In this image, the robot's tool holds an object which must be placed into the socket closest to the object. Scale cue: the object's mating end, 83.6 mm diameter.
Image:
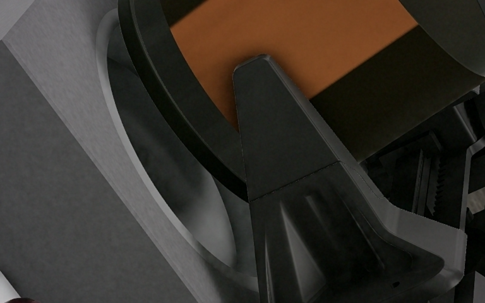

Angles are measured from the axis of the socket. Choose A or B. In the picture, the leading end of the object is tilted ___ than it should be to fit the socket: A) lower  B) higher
A
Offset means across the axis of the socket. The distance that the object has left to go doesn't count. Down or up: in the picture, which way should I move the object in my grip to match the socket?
down
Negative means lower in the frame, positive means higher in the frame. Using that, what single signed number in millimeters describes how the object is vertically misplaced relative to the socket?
+11.4 mm
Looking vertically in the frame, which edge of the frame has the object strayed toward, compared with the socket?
The top edge
